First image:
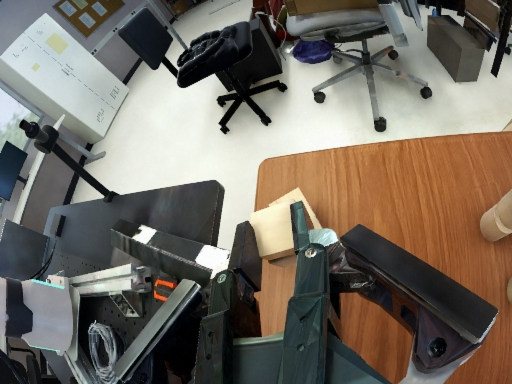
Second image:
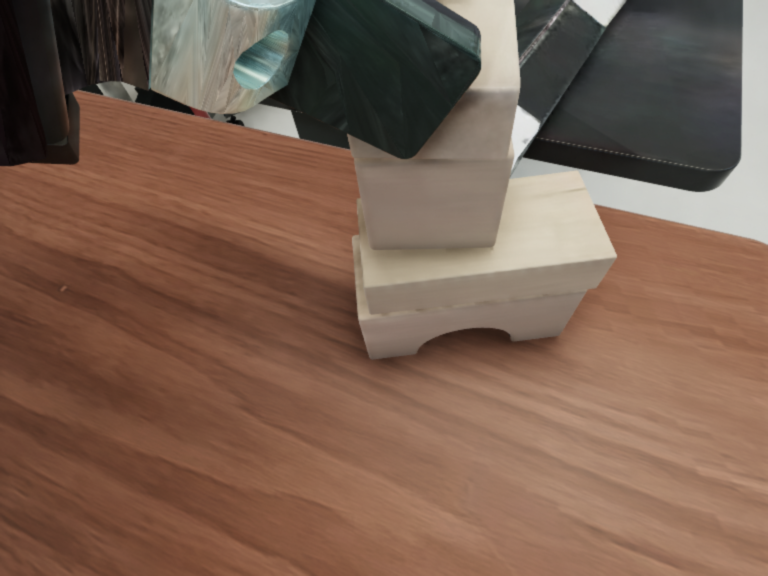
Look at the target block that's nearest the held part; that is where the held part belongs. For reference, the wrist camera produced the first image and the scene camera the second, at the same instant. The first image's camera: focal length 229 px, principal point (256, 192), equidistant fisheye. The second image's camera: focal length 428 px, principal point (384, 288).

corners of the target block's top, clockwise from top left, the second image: (361, 70), (500, 62), (517, 155), (352, 162)
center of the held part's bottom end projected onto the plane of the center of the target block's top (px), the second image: (432, 110)
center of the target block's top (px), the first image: (282, 234)
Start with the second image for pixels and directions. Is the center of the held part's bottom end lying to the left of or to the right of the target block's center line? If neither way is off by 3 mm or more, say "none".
none
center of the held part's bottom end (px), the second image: (432, 109)
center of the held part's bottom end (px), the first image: (283, 233)
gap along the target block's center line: 0.2 mm
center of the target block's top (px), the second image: (431, 108)
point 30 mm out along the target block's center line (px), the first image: (264, 220)
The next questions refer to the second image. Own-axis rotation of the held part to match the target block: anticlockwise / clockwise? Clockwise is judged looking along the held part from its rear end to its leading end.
anticlockwise
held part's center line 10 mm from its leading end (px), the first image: (278, 229)
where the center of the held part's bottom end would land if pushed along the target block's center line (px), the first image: (283, 233)
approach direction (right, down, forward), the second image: [0.09, 0.52, 0.85]
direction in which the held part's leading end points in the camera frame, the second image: [0.09, 0.51, 0.85]
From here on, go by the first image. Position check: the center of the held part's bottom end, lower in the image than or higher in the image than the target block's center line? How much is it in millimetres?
0.3 mm higher
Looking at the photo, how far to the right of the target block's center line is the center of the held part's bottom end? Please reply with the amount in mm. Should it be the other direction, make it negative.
0.4
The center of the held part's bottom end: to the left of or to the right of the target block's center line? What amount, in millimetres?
0.4 mm right
